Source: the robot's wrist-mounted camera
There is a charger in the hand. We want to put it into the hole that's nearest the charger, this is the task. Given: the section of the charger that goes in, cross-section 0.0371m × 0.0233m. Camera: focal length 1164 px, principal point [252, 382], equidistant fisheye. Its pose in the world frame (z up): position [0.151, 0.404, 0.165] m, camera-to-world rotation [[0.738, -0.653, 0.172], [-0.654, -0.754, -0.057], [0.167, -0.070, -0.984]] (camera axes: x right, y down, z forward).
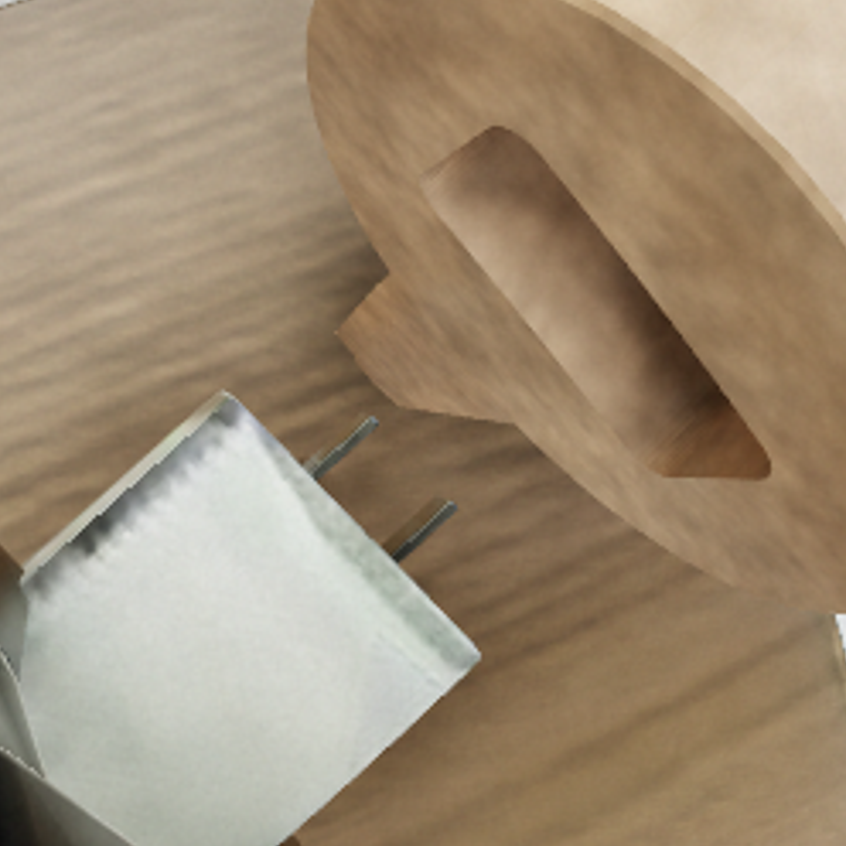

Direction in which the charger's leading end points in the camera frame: [0.74, -0.67, 0.07]

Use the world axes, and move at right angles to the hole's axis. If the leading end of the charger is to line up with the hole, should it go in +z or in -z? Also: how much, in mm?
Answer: +z, 25 mm

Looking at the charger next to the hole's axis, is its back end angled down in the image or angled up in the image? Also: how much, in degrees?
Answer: 0 deg

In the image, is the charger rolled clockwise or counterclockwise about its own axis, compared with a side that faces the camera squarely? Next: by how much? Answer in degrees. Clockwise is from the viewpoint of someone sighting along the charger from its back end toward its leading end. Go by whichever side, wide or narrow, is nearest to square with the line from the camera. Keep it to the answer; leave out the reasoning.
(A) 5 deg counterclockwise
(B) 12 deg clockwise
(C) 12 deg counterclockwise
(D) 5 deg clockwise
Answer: B
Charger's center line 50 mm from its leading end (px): [62, 776]

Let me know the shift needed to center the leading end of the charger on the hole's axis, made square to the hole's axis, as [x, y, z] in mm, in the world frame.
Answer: [0.0, 3.1, 25.2]
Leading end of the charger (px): [410, 459]

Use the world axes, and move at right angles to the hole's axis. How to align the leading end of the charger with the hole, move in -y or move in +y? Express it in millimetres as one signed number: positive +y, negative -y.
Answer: 3

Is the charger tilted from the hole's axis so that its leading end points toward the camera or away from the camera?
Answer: Toward
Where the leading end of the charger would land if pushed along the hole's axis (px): [505, 369]
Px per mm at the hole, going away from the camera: 4.6

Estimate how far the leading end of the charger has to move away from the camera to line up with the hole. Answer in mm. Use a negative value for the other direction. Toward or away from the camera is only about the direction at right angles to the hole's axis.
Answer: -25
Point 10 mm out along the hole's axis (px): [513, 394]

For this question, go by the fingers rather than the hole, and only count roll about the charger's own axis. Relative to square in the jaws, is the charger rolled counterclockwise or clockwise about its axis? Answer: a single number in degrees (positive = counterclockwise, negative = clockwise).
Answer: 7
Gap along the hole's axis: 14 mm
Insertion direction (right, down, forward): [0.74, -0.65, 0.17]
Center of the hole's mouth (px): [589, 319]

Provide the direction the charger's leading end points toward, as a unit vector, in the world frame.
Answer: [1.00, 0.02, 0.10]
